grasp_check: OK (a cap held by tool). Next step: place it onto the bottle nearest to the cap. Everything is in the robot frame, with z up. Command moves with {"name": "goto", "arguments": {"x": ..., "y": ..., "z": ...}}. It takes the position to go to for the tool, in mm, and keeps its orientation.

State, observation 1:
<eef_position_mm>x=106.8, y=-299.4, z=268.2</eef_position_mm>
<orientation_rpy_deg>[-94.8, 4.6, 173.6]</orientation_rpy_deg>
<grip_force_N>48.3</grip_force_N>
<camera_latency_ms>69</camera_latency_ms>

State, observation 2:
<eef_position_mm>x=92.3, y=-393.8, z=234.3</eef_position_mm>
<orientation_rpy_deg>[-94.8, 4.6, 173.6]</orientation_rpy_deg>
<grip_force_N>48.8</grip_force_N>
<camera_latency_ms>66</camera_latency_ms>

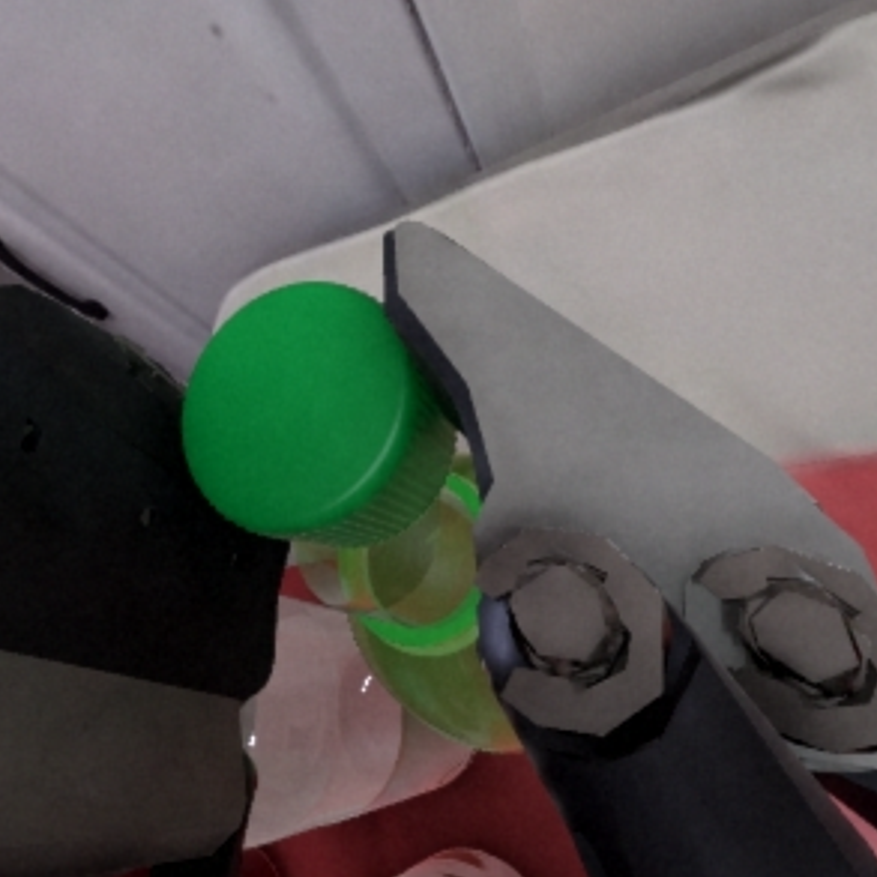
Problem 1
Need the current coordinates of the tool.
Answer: x=92.3, y=-393.8, z=234.3
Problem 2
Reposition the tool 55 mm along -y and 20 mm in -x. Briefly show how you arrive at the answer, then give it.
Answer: Now at x=92.3, y=-393.8, z=234.3
Move by x=-20.0, y=-55.0, z=0.0
x: 92.3 - 20.0 = 72.3
y: -393.8 - 55.0 = -448.8
z: 234.3 + 0.0 = 234.3
Answer: {"name": "goto", "arguments": {"x": 72.3, "y": -448.8, "z": 234.3}}
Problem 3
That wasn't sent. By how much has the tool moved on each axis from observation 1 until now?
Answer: x=-14.5, y=-94.4, z=-33.9
